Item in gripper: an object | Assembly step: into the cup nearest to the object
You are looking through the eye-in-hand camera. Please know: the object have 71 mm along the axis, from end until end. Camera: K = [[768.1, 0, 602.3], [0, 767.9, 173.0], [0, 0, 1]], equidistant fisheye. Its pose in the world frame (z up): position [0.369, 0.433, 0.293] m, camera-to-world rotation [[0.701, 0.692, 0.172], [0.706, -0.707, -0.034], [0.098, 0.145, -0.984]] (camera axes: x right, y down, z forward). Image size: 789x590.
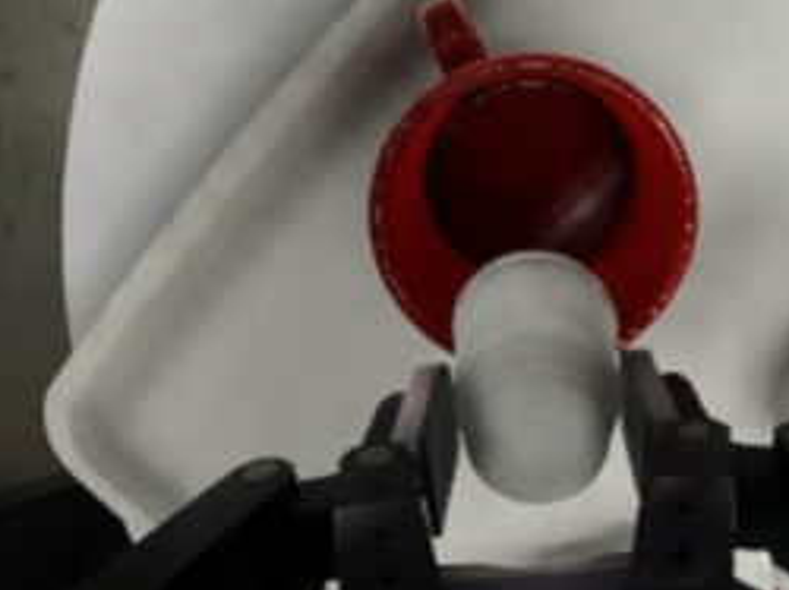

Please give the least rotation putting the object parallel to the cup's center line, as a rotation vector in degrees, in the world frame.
[0, 0, 0]
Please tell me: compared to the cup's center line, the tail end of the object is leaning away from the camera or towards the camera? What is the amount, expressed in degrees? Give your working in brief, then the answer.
If it were straight, the object would be seen about 20° from end-on
It's seen about 20° from end-on
Its tail end leans 20 - 20 = 0°
=> 0 deg
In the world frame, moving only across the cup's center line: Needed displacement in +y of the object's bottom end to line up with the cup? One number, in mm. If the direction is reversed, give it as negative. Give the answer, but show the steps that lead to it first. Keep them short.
Move right ≈ 1.3 mm, along [0.69, 0.73, 0.00]
Move away from the camera ≈ -29.5 mm, along [0.73, -0.69, 0.00]
y: 1.3 × 0.73 + -29.5 × -0.69 = 21.3 mm
=> 21.3
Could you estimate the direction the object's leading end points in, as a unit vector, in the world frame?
[0.00, 0.01, -1.00]
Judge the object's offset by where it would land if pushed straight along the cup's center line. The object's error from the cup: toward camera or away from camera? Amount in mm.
Away from camera, 29.5 mm.
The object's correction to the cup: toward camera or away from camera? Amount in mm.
Toward camera, 29.5 mm.
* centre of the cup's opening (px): (534, 223)
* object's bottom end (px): (534, 328)
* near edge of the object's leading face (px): (531, 249)
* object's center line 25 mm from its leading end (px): (535, 363)
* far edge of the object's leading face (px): (538, 401)
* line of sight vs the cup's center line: 12 deg
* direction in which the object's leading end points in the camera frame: [-0.09, -0.15, 0.98]
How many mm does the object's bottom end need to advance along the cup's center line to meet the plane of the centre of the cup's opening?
Hard to tell from nearly end-on: probably 0 to 13 mm. A look from the side would help.
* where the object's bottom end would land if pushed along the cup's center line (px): (534, 326)
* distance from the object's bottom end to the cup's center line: 29.6 mm
